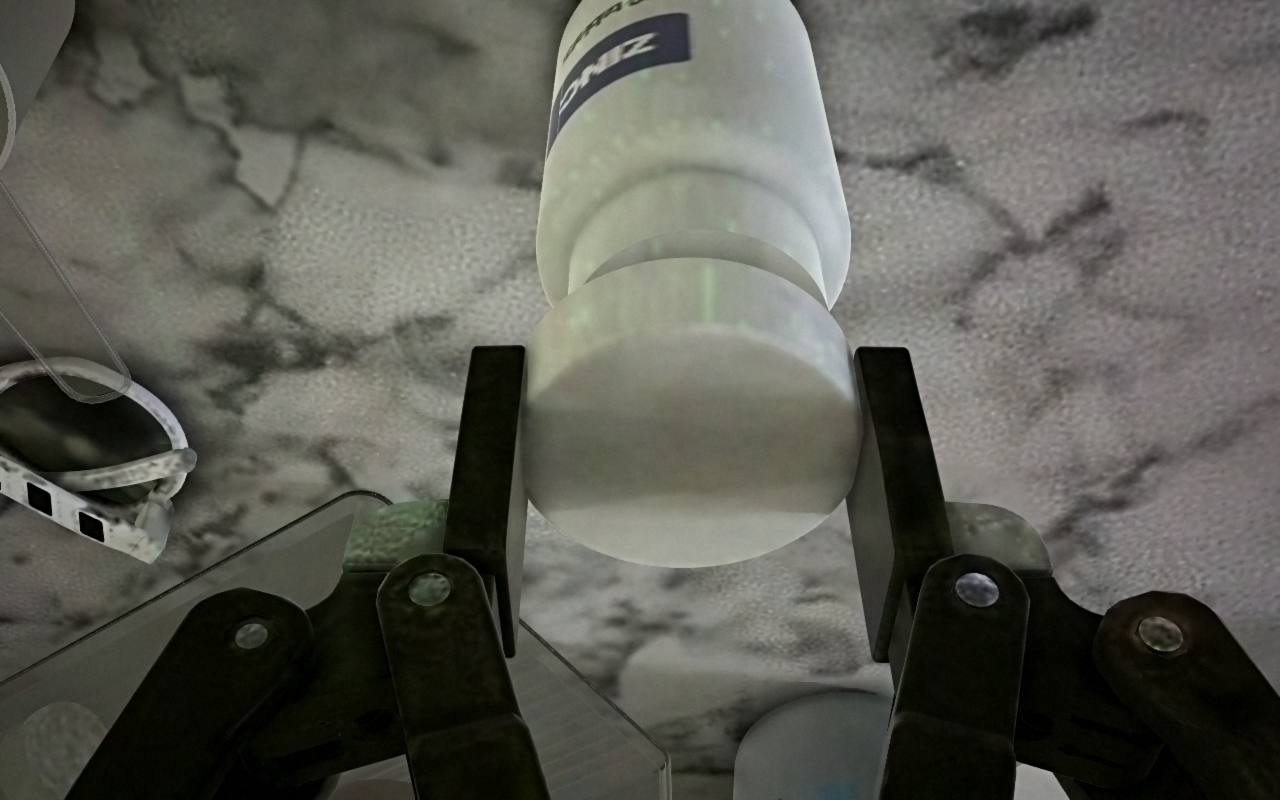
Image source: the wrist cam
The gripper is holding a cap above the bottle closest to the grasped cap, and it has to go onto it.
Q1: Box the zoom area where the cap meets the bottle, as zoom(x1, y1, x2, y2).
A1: zoom(410, 70, 950, 610)
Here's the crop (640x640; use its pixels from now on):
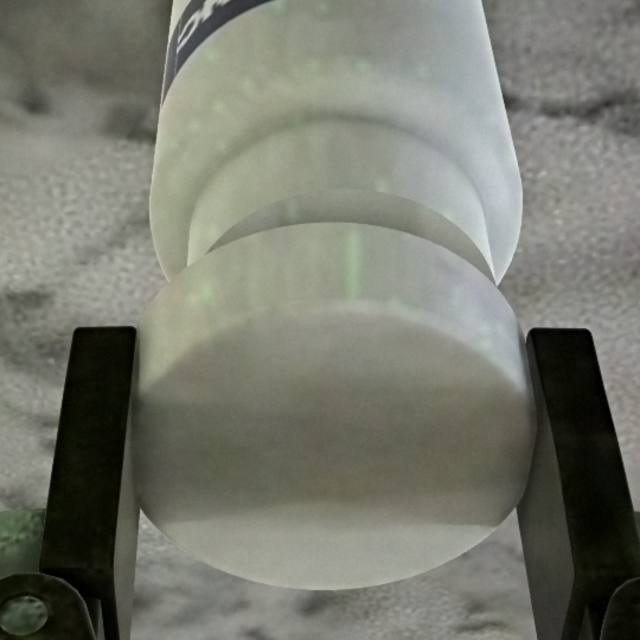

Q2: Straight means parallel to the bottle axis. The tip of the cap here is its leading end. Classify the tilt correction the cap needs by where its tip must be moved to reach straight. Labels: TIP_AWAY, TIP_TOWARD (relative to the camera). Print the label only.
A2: TIP_AWAY

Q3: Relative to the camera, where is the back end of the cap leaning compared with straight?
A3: Away from the camera

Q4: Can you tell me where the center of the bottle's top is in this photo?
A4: [341, 323]

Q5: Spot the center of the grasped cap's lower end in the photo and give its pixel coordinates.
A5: [326, 378]

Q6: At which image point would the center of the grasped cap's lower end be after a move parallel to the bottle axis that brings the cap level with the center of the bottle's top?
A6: [322, 287]

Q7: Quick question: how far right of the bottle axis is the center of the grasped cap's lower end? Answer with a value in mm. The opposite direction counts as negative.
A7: -2.2

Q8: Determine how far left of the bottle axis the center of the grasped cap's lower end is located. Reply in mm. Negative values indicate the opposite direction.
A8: 2.2

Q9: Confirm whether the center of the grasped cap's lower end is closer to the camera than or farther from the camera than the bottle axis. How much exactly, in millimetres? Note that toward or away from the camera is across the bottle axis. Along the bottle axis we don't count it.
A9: 5.9 mm closer

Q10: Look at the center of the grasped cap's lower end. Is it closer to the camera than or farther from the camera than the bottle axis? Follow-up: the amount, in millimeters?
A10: 5.9 mm closer

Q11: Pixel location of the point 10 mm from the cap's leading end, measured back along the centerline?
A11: [329, 439]
